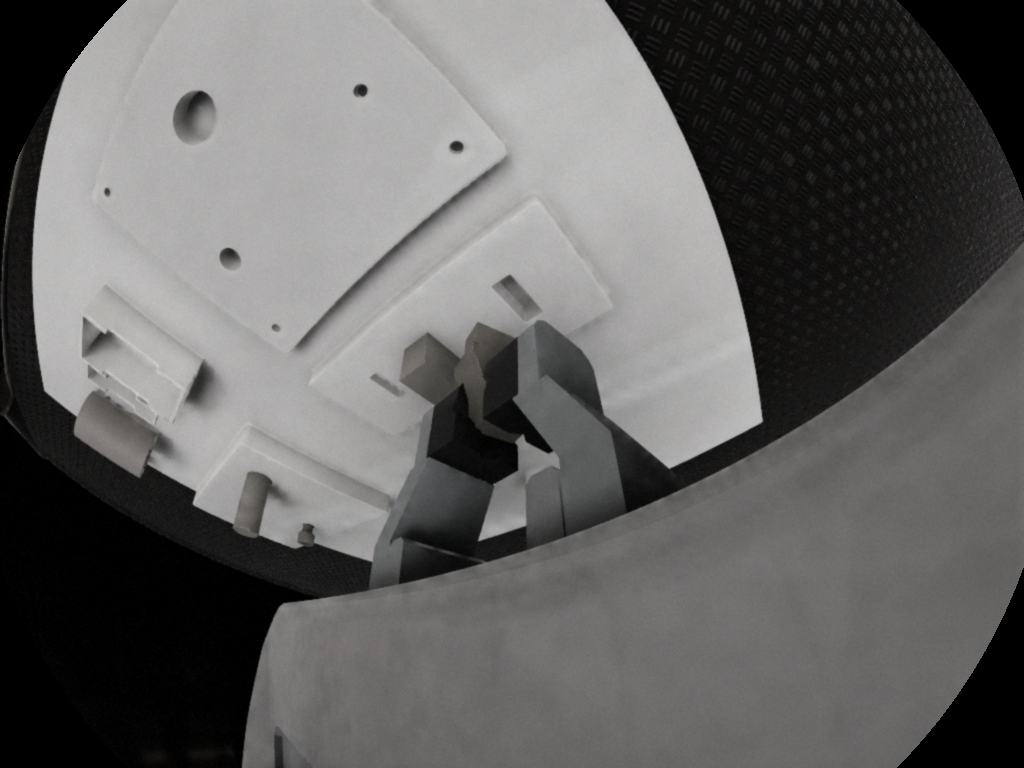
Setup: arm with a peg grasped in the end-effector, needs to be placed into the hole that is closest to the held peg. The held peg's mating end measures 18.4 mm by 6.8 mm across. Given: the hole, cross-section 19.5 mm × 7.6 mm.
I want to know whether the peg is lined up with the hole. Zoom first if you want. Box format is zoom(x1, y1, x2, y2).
zoom(350, 220, 580, 450)
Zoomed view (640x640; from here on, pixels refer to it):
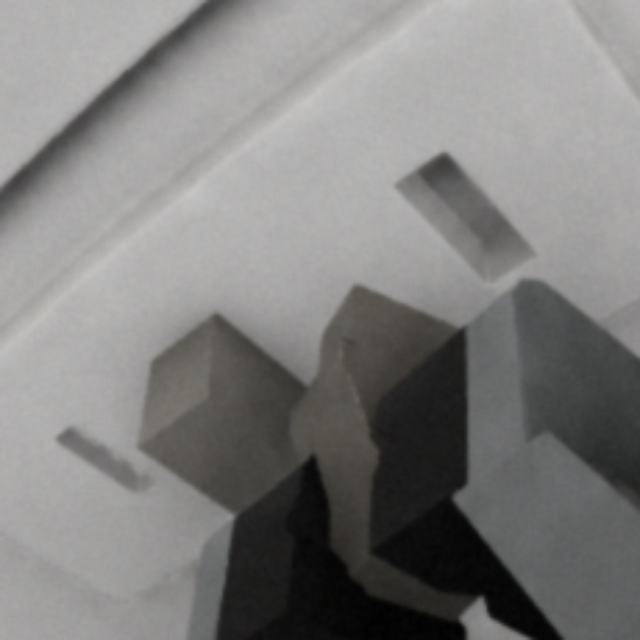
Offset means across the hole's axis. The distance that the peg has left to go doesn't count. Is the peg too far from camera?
No
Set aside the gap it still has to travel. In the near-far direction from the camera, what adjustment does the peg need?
Move it farther from the camera.
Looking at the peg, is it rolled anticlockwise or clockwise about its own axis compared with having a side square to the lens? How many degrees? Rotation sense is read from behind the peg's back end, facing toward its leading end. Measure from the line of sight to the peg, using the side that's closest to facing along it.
Clockwise, 30°
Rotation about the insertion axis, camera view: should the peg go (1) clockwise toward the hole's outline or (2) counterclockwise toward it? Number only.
1
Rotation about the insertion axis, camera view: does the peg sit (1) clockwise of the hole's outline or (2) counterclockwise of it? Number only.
2
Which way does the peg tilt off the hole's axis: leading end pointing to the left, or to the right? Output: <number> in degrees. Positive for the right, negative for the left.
4
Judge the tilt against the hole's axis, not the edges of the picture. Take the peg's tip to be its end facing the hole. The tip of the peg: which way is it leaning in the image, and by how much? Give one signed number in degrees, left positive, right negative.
-4°
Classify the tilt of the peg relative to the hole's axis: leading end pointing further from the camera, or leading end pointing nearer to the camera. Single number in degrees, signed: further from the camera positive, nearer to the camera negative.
1
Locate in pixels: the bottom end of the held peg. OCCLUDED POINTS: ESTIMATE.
(428, 347)
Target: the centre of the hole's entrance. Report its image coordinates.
(467, 222)
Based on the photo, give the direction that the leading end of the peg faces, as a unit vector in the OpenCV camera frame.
[-0.02, -0.73, 0.68]
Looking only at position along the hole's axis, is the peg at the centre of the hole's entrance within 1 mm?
No
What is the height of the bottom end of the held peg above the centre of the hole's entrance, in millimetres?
31 mm
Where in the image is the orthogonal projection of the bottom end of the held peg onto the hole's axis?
(500, 404)
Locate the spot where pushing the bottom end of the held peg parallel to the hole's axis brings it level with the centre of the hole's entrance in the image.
(408, 169)
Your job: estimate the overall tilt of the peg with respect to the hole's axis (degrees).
4°
